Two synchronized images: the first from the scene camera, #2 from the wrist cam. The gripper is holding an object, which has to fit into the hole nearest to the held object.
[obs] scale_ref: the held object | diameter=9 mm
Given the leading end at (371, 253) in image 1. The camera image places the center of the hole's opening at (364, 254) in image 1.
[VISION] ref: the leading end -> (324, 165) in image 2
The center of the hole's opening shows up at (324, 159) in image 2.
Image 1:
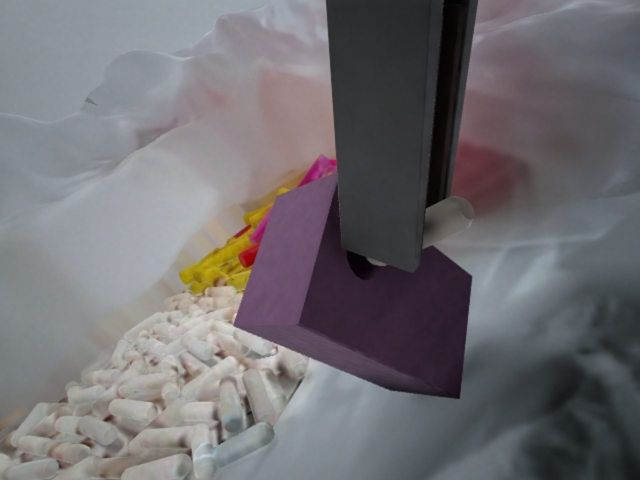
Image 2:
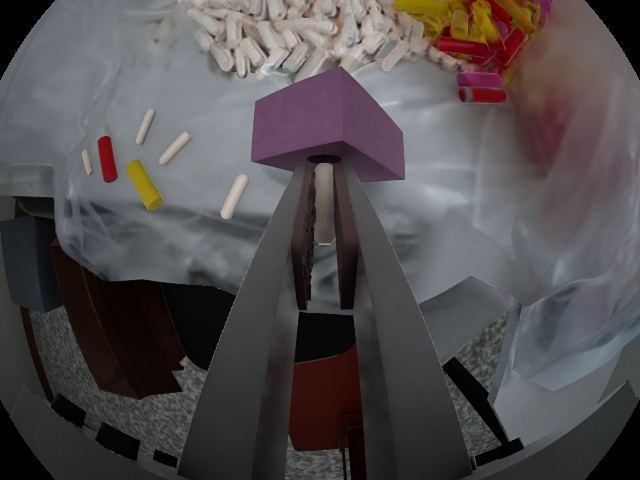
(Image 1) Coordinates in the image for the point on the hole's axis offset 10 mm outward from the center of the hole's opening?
(392, 249)

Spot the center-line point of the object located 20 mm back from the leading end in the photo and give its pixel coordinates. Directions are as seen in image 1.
(424, 228)

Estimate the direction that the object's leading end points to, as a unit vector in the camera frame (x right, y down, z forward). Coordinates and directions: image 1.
[-0.56, 0.33, 0.76]

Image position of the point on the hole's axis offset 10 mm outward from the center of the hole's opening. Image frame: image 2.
(324, 182)

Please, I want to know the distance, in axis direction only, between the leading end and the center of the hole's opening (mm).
2.5

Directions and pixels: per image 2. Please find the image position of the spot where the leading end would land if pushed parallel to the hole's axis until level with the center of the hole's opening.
(324, 159)

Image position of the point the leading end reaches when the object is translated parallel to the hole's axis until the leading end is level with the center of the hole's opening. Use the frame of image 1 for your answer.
(365, 254)

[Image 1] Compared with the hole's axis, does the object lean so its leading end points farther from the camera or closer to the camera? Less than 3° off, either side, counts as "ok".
Farther

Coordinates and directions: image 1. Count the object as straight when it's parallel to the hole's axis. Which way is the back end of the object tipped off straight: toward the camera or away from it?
The back end is tipped toward the camera.

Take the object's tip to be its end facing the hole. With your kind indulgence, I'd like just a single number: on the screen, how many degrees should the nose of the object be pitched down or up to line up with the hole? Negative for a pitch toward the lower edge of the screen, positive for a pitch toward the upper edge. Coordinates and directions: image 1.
+11°

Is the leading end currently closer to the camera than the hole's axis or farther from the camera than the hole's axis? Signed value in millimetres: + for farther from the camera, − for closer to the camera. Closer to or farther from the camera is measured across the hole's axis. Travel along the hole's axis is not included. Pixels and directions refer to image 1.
+0.3
